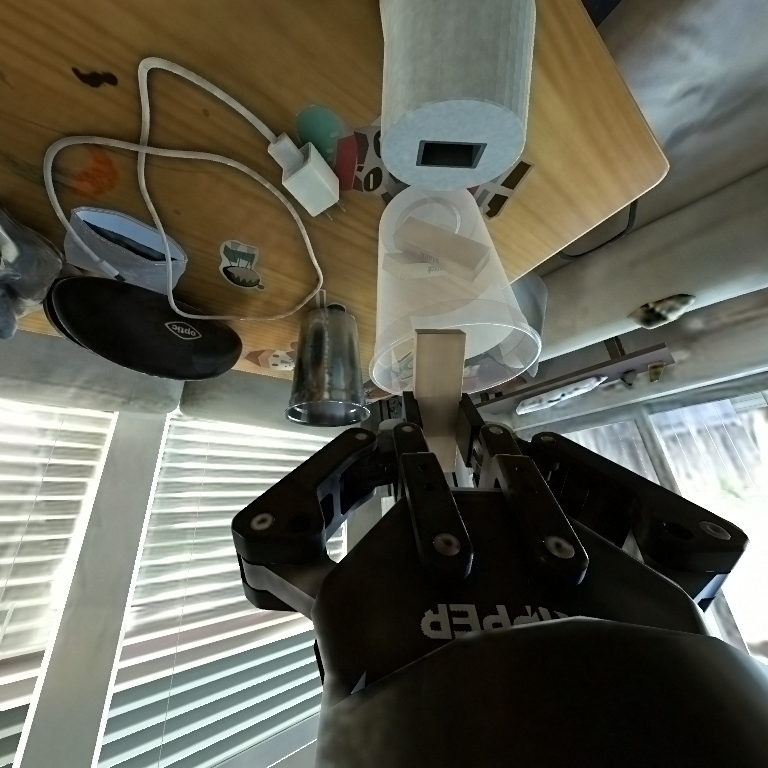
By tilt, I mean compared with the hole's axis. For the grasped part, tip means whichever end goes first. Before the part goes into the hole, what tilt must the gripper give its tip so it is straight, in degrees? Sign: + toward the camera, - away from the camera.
-13°

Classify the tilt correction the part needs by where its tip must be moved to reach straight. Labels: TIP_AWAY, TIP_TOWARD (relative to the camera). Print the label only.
TIP_AWAY

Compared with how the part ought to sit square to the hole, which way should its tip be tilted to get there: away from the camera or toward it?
Away from the camera

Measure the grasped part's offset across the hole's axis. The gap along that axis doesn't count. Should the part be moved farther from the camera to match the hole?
No
